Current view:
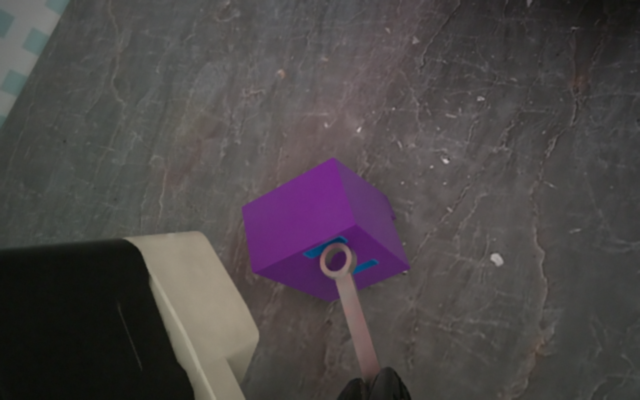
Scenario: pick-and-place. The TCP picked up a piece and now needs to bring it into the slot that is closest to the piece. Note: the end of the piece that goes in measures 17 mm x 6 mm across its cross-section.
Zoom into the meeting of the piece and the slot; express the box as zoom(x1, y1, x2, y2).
zoom(220, 170, 430, 380)
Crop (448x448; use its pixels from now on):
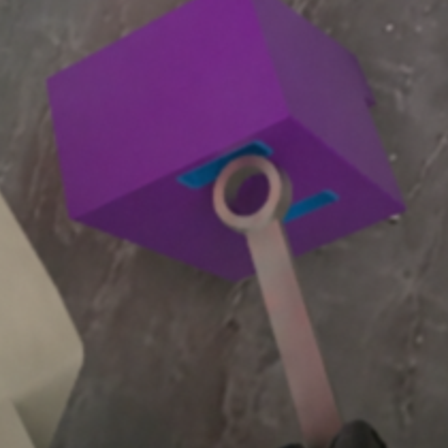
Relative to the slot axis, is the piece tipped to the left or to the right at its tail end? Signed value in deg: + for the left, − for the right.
-1
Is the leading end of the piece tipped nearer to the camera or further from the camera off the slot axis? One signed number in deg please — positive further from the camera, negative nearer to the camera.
1
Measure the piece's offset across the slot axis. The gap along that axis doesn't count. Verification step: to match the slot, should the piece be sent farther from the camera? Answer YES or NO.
YES
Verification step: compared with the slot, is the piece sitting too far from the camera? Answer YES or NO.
NO
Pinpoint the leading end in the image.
[242, 160]
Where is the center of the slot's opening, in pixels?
[225, 165]
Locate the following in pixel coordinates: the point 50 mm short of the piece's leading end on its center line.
[311, 387]
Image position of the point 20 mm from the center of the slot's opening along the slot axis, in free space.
[248, 248]
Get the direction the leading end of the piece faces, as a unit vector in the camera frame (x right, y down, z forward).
[-0.25, -0.81, 0.53]
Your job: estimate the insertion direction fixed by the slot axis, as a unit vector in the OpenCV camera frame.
[-0.24, -0.82, 0.52]
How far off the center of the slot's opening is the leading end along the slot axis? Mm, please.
0.7 mm
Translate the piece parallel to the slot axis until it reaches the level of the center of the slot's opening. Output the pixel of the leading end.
[241, 157]
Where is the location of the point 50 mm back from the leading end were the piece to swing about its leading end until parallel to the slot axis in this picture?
[308, 389]
